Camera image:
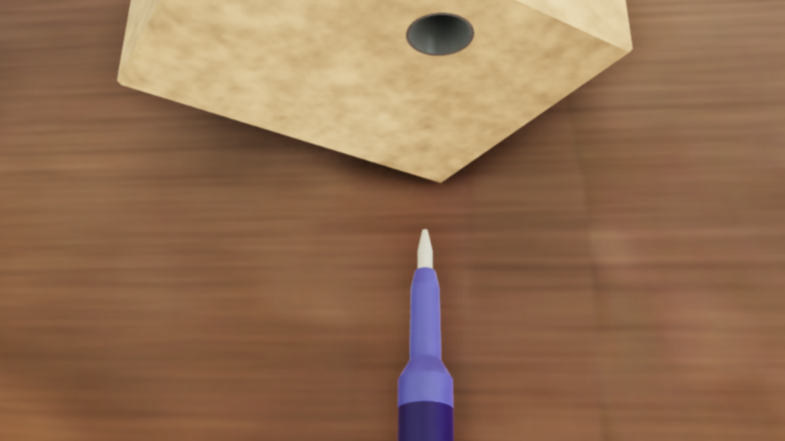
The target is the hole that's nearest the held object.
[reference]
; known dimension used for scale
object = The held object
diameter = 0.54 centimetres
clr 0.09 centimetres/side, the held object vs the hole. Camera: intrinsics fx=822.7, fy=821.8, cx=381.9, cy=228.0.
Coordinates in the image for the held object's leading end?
(424, 230)
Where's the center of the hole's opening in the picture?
(440, 35)
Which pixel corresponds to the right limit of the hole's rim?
(470, 34)
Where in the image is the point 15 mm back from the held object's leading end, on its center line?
(425, 361)
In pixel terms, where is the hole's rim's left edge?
(409, 36)
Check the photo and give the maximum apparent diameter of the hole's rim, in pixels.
61
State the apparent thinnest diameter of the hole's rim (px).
39
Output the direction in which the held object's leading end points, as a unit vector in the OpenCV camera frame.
[0.02, -0.86, 0.51]
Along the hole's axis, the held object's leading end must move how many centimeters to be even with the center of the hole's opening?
2.37 cm
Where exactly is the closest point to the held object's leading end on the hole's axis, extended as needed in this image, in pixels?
(444, 217)
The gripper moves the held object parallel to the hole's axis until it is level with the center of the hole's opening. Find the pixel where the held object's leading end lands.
(422, 52)
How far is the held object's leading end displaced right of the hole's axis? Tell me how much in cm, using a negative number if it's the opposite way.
-0.21
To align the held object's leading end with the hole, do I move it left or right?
Right
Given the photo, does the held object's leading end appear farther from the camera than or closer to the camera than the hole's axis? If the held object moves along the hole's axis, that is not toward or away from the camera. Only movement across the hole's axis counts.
Farther
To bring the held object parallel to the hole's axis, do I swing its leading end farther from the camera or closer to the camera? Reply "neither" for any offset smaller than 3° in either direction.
Closer
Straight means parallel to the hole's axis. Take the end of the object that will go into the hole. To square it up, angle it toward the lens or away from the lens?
Toward the lens
